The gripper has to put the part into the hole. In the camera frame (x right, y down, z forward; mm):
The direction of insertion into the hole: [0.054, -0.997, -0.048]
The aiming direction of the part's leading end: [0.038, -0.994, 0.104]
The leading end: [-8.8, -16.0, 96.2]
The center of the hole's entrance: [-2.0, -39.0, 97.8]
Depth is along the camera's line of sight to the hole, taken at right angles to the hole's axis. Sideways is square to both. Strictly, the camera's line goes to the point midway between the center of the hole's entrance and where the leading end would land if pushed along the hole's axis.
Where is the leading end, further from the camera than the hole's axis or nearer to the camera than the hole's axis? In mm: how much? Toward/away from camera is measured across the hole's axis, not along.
2 mm nearer
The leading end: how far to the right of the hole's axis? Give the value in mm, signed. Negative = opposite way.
-6
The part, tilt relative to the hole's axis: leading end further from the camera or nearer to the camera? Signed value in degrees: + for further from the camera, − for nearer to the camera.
9
